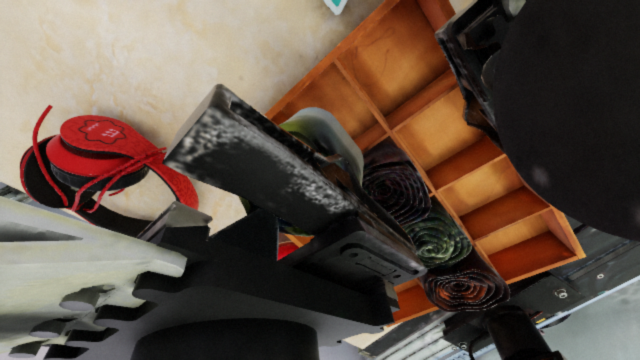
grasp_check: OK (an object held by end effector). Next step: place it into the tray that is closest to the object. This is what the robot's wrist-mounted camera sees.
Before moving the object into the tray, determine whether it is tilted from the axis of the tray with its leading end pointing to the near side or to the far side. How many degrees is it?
1° to the far side
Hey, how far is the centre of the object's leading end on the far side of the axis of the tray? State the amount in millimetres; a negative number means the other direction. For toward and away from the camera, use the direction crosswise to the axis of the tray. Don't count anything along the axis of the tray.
+23
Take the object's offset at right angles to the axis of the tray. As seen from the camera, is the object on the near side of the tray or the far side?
far
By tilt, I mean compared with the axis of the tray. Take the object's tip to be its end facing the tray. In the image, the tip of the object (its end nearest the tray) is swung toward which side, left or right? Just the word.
right
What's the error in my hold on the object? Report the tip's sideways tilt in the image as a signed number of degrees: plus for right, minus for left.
4°
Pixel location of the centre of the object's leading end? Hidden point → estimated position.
[312, 158]
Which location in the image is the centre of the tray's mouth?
[327, 126]
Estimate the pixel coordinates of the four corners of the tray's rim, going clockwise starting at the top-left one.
[269, 120], [333, 60], [387, 132], [323, 178]
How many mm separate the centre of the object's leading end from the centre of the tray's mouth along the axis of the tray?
Hard to tell at this size: about 26 to 52 mm. A closer look would settle it.
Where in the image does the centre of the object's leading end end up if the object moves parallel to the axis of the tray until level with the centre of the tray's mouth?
[316, 145]
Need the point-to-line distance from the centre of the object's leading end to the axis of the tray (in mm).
23
